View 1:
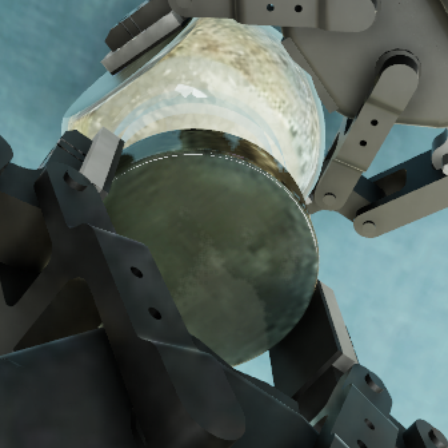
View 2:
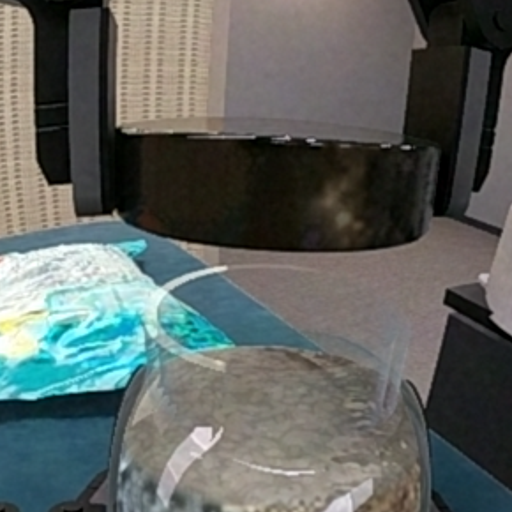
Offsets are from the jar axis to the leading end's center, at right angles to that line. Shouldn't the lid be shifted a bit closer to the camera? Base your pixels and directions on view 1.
Yes

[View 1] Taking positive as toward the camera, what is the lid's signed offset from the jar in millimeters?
-3 mm
